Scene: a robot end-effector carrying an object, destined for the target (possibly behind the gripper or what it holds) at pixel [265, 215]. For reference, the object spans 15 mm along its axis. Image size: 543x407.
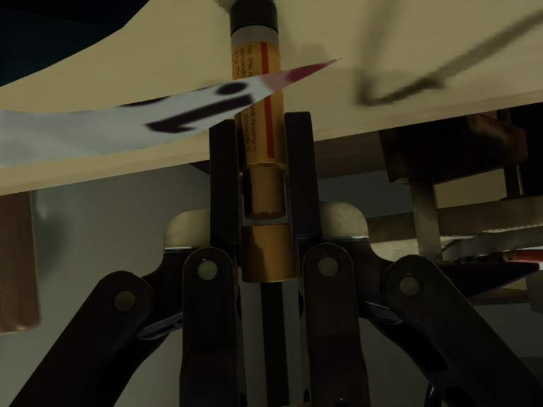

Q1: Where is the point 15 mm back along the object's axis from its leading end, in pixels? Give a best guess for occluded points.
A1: (269, 278)
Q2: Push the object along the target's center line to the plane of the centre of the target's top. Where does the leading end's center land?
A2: (265, 215)
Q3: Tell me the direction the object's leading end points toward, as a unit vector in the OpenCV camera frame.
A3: [-0.06, -1.00, 0.06]
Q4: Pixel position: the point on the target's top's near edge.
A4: (265, 211)
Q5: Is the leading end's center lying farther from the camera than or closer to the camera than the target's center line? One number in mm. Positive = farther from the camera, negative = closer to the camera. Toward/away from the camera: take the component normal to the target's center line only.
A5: -0.2
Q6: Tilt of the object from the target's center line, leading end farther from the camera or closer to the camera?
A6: closer
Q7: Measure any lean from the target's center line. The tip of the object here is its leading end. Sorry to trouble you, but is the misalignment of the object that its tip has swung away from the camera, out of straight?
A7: No
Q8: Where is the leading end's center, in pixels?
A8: (266, 224)
